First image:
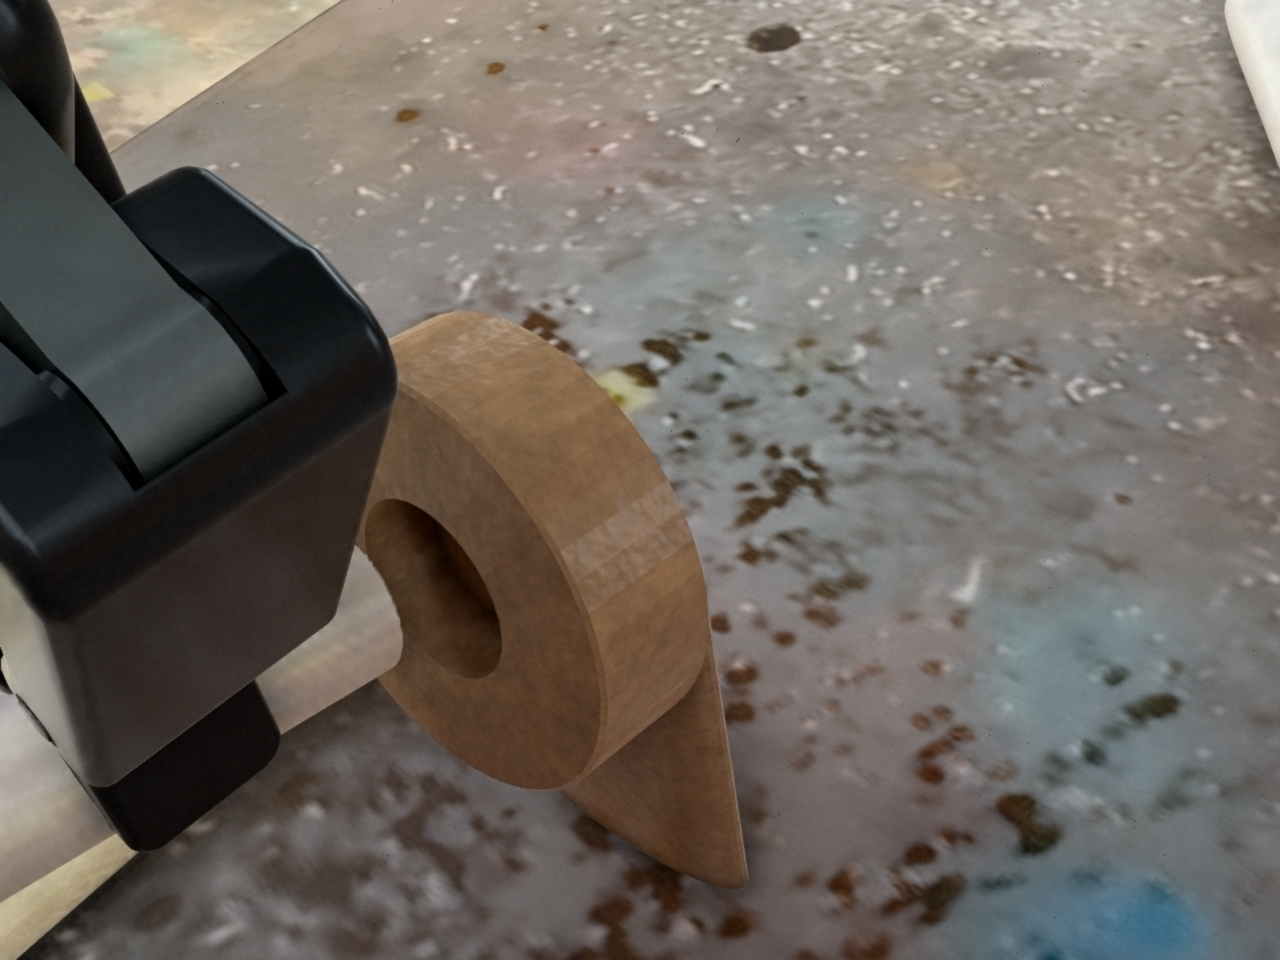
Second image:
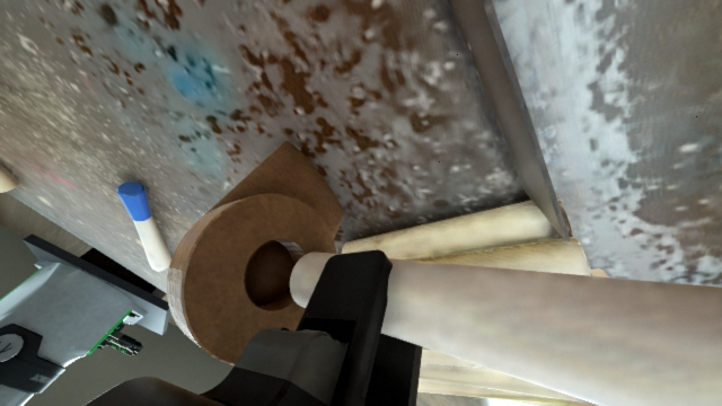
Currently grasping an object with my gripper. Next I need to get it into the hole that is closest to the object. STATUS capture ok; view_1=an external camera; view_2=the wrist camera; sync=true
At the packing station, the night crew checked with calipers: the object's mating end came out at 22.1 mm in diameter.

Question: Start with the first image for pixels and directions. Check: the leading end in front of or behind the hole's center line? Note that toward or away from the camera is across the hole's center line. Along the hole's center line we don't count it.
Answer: behind

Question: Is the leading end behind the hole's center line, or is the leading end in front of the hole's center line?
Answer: behind

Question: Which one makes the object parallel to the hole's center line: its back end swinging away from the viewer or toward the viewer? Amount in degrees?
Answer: toward, 1°

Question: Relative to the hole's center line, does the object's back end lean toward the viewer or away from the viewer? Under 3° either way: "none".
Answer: none

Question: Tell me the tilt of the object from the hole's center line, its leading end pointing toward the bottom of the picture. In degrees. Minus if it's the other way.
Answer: 3

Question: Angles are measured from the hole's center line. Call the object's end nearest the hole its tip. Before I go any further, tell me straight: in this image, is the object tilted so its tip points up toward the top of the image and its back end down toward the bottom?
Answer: No

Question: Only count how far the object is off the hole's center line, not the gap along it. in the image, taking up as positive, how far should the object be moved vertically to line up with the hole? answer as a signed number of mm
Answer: -5 mm

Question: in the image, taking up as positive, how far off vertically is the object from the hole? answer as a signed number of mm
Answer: +5 mm
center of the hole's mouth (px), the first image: (431, 590)
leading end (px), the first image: (354, 596)
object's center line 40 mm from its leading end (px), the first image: (87, 744)
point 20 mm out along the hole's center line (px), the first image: (309, 668)
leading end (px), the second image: (312, 279)
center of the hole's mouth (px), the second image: (279, 273)
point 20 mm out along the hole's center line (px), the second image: (310, 277)
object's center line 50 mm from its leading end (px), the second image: (422, 301)
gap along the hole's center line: 4 mm
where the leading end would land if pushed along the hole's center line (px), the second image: (306, 278)
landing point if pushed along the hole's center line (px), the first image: (378, 581)
